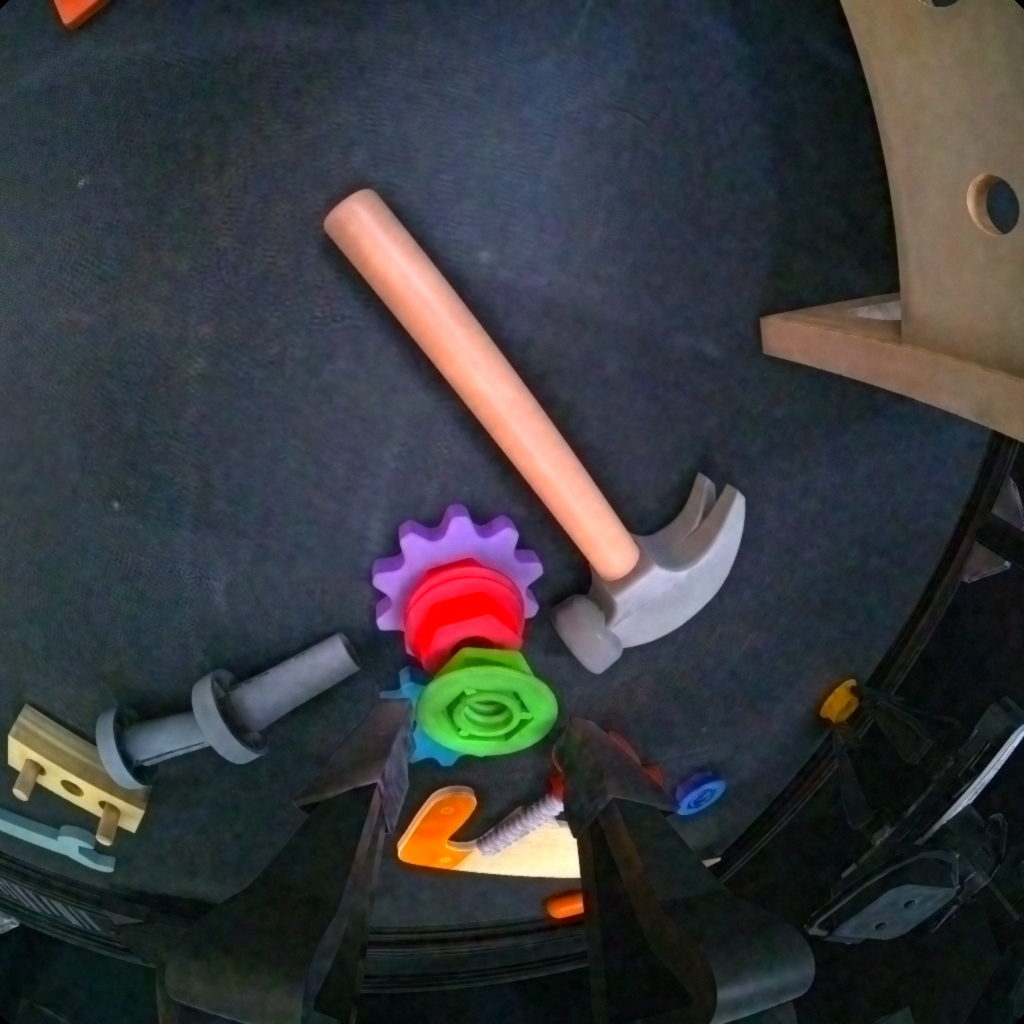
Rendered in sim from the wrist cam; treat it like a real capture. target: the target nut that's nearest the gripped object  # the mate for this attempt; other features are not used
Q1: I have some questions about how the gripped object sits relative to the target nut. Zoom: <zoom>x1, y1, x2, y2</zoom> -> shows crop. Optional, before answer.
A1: <zoom>360, 520, 560, 720</zoom>
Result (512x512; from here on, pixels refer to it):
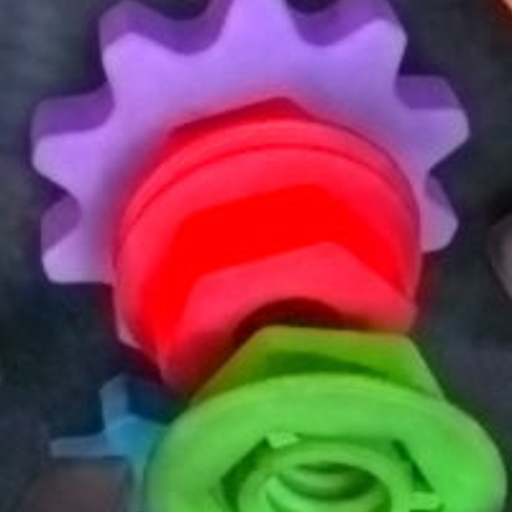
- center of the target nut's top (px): (289,347)
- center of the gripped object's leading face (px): (323,412)
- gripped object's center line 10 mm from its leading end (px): (324,486)
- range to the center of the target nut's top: 13.2 cm
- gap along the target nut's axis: 5.6 mm
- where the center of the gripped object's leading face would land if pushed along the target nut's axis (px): (313,376)
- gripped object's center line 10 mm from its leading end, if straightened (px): (345,482)
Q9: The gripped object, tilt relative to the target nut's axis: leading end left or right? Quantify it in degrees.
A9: 12 deg right
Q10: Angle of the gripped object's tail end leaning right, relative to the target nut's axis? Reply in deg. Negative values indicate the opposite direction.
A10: -12
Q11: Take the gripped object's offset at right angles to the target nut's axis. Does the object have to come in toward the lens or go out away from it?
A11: in
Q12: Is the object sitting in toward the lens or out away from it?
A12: out
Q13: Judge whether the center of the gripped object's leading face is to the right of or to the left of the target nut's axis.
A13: right
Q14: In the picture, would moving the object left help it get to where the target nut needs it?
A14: Yes
